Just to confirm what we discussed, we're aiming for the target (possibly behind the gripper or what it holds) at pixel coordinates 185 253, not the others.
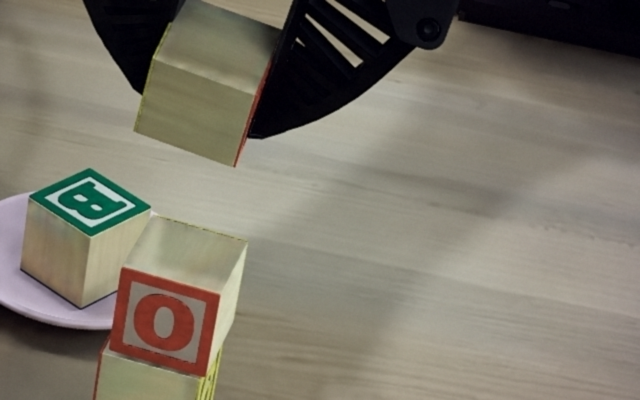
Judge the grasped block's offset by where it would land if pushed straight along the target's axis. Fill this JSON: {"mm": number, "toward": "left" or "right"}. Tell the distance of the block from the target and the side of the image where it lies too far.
{"mm": 2.8, "toward": "left"}
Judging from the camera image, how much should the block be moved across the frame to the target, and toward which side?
2.8 mm toward the right
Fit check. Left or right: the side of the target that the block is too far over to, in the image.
Left
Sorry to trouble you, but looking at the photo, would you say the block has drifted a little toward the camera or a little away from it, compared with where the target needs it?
away
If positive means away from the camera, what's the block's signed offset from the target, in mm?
+19.3 mm
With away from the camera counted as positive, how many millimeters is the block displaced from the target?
19.3 mm
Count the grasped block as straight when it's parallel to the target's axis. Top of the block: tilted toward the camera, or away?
Toward
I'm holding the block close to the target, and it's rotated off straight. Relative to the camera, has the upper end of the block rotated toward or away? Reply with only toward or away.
toward
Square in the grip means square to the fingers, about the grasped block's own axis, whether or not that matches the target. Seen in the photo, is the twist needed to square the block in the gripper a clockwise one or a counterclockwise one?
It's a clockwise twist.
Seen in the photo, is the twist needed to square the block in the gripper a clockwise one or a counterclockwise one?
It's a clockwise twist.
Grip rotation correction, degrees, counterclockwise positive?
-2°
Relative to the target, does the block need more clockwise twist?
Yes.
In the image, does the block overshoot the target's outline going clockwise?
No.
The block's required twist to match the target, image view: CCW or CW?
CW
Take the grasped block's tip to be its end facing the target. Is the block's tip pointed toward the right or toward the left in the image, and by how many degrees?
Toward the left, 5°
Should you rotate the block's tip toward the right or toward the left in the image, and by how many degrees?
Toward the right, 5°
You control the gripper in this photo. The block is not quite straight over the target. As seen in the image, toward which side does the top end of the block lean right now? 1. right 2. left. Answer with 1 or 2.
1
